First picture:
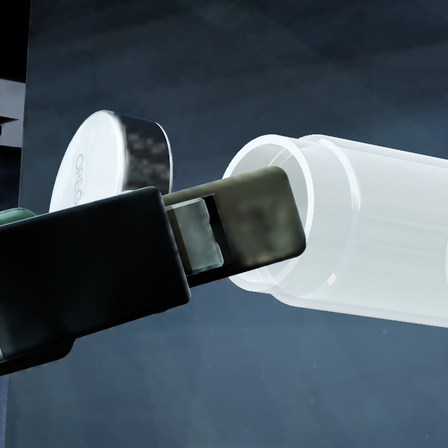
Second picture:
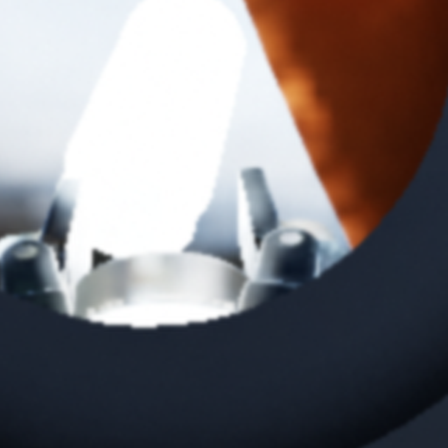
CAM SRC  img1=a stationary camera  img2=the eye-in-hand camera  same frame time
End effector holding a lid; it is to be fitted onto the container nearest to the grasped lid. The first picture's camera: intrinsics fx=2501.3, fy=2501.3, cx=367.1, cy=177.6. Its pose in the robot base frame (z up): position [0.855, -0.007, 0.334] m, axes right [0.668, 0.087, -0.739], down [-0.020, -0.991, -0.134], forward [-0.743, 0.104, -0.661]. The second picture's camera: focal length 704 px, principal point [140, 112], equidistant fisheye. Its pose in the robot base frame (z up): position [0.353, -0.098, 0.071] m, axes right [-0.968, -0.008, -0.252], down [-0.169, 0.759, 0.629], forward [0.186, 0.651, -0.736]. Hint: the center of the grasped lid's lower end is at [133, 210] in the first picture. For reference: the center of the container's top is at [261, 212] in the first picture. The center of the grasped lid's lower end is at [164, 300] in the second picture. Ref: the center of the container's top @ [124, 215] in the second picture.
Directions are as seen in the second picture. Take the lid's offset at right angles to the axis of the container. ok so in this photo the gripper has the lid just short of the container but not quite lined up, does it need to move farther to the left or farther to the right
farther to the left

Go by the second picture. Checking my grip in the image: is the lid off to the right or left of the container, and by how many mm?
Right, 16.4 mm

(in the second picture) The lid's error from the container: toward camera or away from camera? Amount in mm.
Toward camera, 5.6 mm.

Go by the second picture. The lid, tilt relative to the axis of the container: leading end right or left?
Left

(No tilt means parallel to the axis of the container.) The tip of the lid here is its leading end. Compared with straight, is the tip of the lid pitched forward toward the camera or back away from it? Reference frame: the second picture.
The tip is pitched forward toward the camera.

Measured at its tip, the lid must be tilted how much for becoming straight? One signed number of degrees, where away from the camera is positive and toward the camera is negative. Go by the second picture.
+2°

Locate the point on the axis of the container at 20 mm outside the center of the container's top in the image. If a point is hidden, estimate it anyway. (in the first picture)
[197, 202]

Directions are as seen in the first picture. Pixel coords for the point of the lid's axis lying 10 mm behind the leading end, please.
[95, 202]

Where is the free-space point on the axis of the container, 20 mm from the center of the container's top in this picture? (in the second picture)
[102, 273]

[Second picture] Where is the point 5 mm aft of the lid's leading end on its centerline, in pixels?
[164, 318]

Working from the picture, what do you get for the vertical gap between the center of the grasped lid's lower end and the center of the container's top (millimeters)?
25.7

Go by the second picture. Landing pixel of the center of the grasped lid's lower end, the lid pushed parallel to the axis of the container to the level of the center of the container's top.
[187, 221]

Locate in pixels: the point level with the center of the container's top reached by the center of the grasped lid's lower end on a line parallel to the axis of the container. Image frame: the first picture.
[216, 223]

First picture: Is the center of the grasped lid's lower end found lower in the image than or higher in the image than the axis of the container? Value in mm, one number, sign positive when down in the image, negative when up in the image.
4.4

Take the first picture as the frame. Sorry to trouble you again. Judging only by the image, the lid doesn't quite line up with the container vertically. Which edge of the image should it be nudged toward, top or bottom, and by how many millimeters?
Top, 4.4 mm
